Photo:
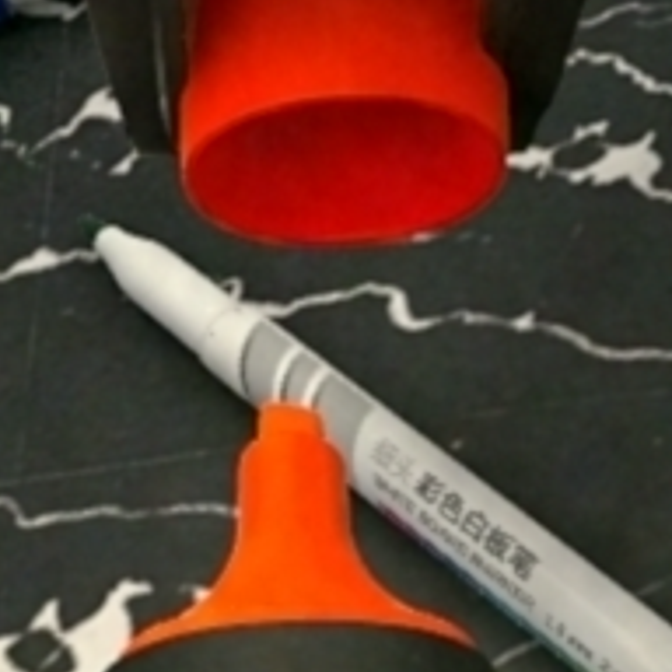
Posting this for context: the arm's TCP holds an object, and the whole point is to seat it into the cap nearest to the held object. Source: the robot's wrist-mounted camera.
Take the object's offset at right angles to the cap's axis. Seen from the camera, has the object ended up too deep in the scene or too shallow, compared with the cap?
Too shallow

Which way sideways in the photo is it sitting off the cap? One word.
left

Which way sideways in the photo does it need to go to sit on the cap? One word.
right
